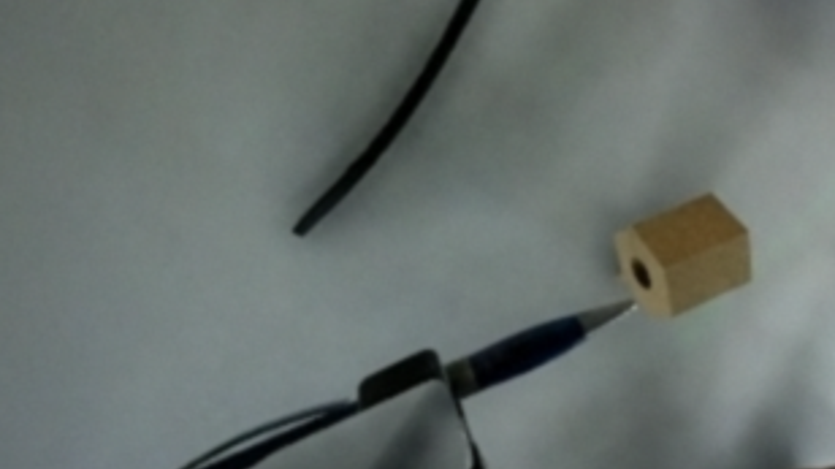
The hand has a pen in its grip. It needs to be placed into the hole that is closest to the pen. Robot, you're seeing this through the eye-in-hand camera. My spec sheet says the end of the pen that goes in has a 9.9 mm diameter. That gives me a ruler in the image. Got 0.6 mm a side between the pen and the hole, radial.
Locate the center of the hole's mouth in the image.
[640, 273]

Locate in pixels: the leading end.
[634, 303]

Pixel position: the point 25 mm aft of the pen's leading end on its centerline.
[559, 334]

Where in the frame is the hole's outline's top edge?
[632, 257]

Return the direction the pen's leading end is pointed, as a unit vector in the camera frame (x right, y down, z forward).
[0.92, -0.34, 0.20]

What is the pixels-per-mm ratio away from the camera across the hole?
1.2

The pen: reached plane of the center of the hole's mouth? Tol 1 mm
No

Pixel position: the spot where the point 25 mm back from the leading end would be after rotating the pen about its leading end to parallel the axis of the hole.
[559, 336]

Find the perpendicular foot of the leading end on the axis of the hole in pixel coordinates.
[621, 281]

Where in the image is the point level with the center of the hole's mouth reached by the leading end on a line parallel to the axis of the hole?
[654, 294]

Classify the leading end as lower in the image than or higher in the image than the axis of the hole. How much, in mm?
7.5 mm lower

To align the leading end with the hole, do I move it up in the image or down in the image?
Up

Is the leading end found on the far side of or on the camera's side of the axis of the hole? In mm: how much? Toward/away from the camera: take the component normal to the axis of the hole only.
Hard to tell from this view: probably between 9.0 mm to the camera's side and 1.0 mm to the far side. A closer look or another angle would help.
